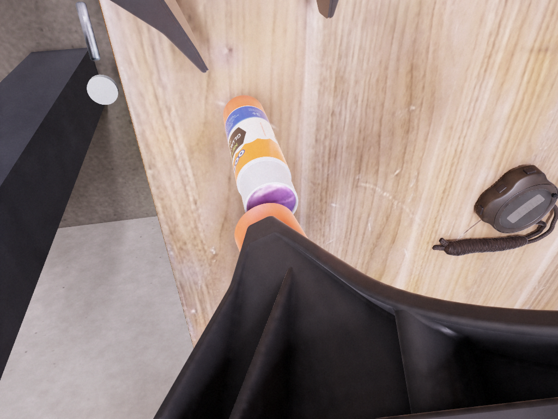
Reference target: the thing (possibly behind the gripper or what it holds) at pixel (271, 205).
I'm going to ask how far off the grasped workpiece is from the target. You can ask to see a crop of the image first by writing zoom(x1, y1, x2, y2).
zoom(180, 140, 330, 290)
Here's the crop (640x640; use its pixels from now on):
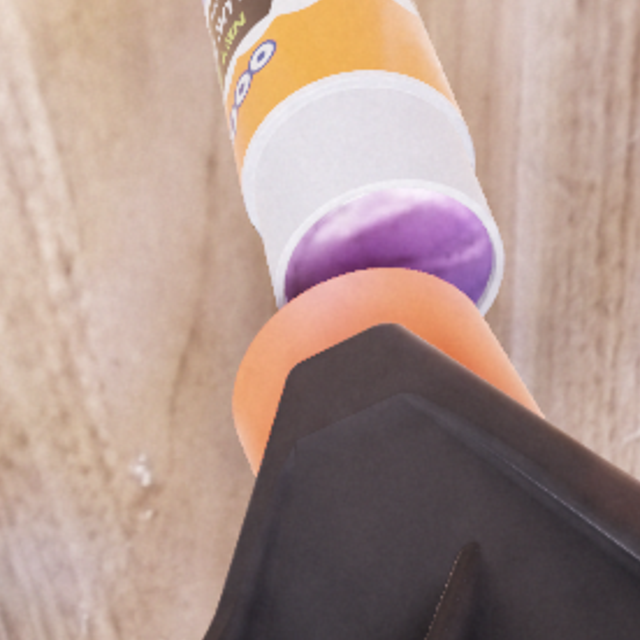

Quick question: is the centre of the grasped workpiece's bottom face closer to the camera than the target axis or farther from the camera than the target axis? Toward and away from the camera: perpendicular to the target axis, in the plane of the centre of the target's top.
Farther

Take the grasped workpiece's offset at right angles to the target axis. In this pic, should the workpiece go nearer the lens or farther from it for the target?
Nearer

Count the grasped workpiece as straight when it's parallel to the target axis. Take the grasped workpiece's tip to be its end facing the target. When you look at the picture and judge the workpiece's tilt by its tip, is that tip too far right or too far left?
The tip is too far left.

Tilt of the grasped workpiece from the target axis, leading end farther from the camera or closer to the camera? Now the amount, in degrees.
4.3° farther

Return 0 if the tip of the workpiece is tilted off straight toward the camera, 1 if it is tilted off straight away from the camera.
1
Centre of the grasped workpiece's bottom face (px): (365, 384)
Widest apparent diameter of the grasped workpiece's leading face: 271 px
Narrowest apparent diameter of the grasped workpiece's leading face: 211 px
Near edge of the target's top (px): (365, 185)
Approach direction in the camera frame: [-0.20, -0.61, 0.77]
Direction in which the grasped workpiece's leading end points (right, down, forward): [-0.31, -0.51, 0.80]

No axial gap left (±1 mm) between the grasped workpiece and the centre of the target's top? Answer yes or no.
No
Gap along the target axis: 11.9 mm
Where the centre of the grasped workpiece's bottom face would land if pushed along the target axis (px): (345, 311)
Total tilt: 8.7°
